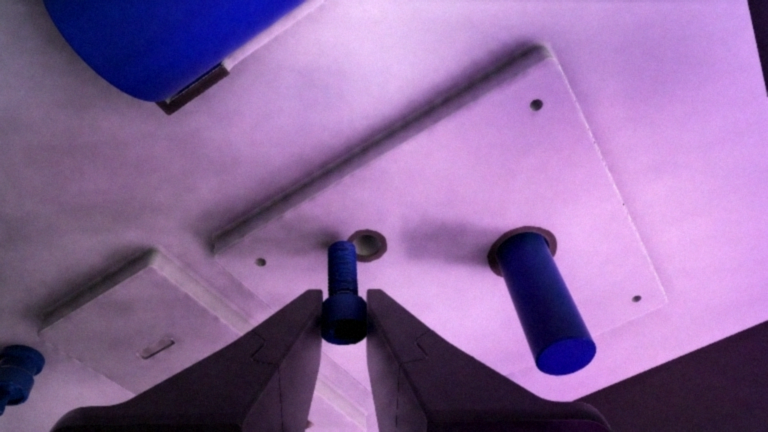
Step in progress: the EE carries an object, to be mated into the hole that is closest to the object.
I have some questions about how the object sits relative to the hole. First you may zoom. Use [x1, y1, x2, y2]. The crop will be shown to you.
[270, 210, 430, 370]
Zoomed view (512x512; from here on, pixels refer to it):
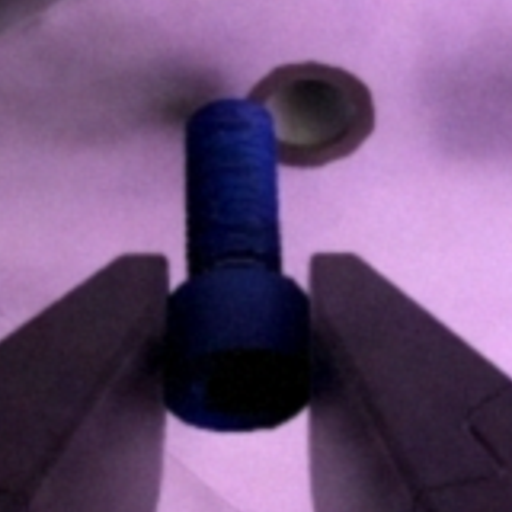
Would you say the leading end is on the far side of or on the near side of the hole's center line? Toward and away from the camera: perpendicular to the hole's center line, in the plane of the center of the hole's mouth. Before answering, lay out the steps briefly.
Leading end at (229, 127), hole at (308, 116)
Gap along the axis ≈ 3.7 mm
Pushed straight in, it lands at (228, 100)
Its miss has a component of 22.8 px to the near side
Scale that way ≈ 8.15 px/mm
Offset = 22.8 / 8.15 = 2.8 mm
Final answer: near side
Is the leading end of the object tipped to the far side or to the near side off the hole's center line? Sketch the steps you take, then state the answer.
If it were straight, the object would be seen about 42° from end-on
It's seen about 50° from end-on
Its tail end leans 50 - 42 = 8° to the far side, so its leading end points to the near side
Final answer: near side
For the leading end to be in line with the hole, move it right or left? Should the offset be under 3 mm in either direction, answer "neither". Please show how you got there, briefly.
Leading end at (229, 127), hole at (308, 116)
Gap along the axis ≈ 3.7 mm
Pushed straight in, it lands at (228, 100)
Its miss has a component of 78.5 px left
Scale that way ≈ 10.82 px/mm
Offset = 78.5 / 10.82 = 7.3 mm
Final answer: right
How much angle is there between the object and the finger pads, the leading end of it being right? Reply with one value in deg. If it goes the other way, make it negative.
-3
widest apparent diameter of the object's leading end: 90 px
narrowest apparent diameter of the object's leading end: 59 px
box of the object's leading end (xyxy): [184, 97, 274, 156]
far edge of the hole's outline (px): (310, 151)
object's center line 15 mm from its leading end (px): (234, 261)
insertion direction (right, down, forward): [-0.10, -0.62, 0.78]
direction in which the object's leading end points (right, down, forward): [-0.08, -0.72, 0.69]
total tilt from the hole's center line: 8 degrees
